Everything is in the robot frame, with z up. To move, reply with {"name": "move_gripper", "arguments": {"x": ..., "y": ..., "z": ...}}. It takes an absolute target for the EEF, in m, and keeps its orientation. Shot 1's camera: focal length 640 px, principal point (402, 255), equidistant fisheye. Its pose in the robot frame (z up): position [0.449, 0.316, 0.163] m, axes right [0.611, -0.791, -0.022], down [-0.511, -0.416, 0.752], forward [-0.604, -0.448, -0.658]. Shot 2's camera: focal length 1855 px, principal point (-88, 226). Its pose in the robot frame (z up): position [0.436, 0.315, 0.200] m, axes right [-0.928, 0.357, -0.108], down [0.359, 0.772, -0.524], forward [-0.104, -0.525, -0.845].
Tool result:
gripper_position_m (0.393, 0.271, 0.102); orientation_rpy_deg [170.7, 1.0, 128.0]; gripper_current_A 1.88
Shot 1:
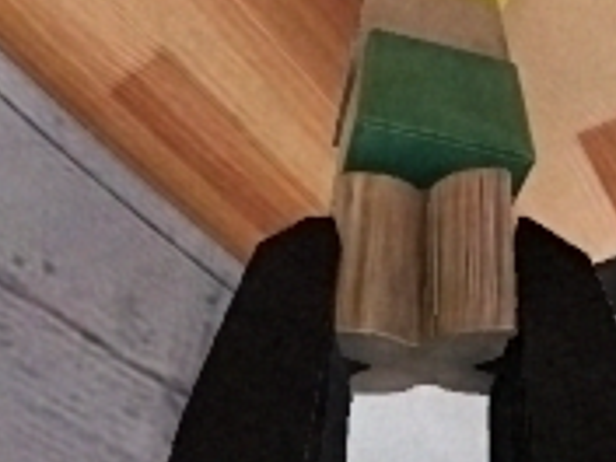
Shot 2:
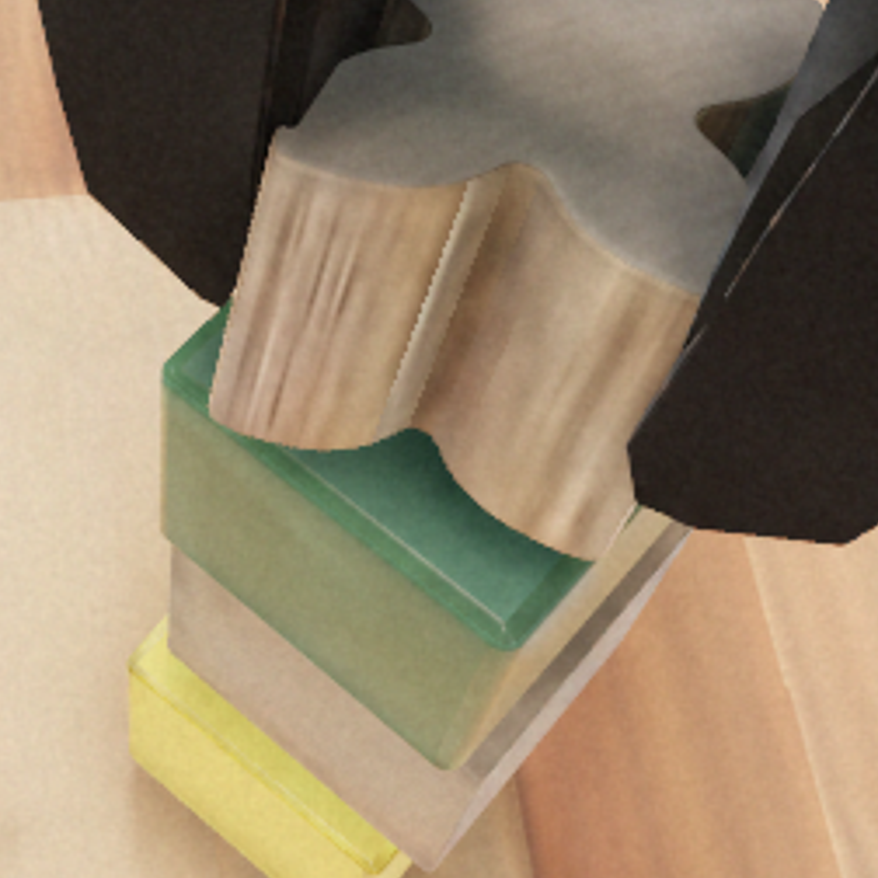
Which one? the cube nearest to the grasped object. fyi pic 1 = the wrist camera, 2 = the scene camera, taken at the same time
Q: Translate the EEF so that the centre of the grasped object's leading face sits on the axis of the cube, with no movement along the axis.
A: {"name": "move_gripper", "arguments": {"x": 0.390, "y": 0.269, "z": 0.102}}
